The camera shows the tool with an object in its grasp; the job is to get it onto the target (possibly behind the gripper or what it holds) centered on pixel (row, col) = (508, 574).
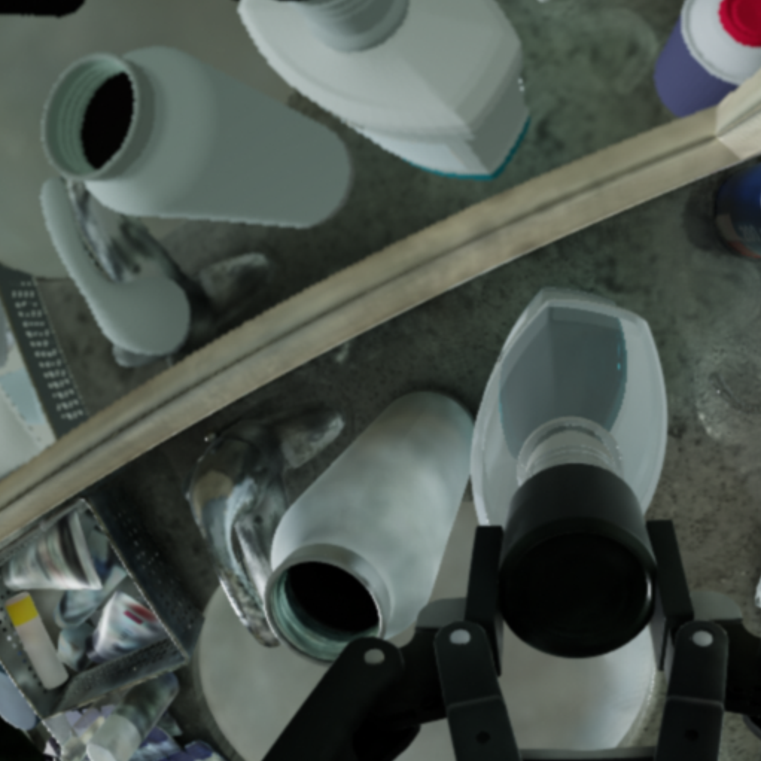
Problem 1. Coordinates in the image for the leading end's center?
(574, 526)
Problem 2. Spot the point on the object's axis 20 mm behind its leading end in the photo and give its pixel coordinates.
(576, 557)
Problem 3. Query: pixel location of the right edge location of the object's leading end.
(643, 520)
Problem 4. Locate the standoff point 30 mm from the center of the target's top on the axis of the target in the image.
(578, 545)
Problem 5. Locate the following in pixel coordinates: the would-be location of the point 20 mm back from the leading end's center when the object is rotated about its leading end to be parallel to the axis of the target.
(576, 554)
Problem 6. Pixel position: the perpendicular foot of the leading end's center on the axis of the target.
(577, 533)
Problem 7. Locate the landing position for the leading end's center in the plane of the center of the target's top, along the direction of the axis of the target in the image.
(572, 501)
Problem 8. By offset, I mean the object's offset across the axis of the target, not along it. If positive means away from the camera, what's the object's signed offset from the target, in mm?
-2.4 mm
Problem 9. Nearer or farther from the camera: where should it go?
farther
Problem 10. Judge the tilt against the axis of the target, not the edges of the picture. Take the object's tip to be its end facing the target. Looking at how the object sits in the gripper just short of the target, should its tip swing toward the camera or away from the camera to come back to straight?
Its tip should swing 3° away from the camera.
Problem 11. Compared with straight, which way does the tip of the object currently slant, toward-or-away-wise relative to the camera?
Toward the camera
